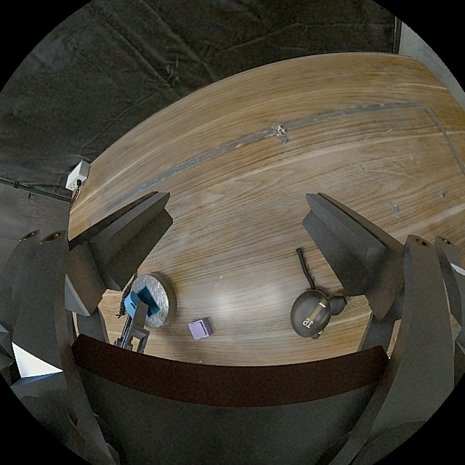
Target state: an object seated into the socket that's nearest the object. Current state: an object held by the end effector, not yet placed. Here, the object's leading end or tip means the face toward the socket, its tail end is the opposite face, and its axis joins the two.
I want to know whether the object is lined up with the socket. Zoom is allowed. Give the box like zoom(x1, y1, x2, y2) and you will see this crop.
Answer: zoom(100, 250, 200, 350)
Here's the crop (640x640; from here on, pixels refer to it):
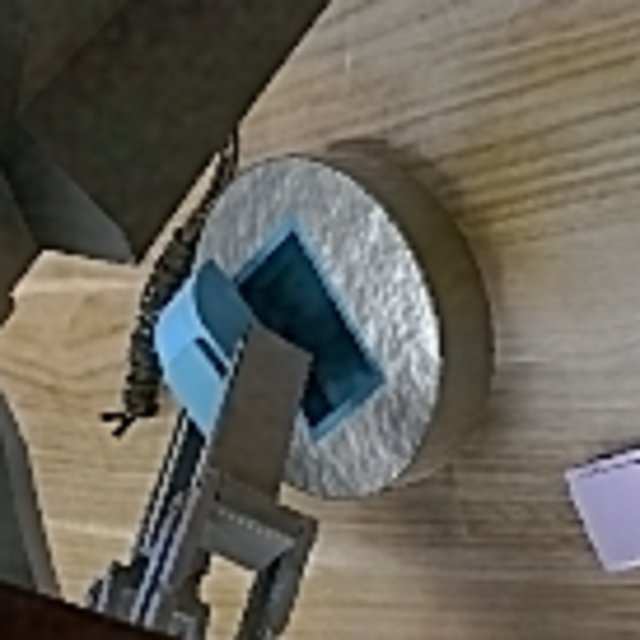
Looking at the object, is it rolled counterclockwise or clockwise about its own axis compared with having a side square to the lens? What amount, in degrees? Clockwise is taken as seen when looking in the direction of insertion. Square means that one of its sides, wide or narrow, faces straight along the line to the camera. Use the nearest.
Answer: counterclockwise, 9 degrees
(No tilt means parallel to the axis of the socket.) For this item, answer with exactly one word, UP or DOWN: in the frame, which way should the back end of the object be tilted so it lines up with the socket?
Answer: UP
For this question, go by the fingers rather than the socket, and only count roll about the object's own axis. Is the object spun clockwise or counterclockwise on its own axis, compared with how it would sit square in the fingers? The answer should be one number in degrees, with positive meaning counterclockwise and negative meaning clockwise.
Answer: -2
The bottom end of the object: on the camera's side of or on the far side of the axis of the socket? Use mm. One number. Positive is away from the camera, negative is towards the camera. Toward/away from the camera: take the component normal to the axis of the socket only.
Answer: 17.8
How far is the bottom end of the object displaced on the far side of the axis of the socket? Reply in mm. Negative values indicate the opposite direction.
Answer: 17.8
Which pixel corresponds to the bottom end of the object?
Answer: (237, 341)
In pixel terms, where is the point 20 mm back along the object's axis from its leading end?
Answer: (193, 366)
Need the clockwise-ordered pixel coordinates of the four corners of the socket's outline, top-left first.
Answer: (293, 228), (376, 374), (312, 430), (235, 289)
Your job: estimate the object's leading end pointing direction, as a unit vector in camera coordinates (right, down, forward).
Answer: [0.28, -0.10, 0.96]
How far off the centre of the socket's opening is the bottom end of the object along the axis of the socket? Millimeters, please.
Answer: 12.7 mm
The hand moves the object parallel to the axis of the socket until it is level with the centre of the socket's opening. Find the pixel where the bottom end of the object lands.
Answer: (265, 336)
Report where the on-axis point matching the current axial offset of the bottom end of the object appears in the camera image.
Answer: (273, 335)
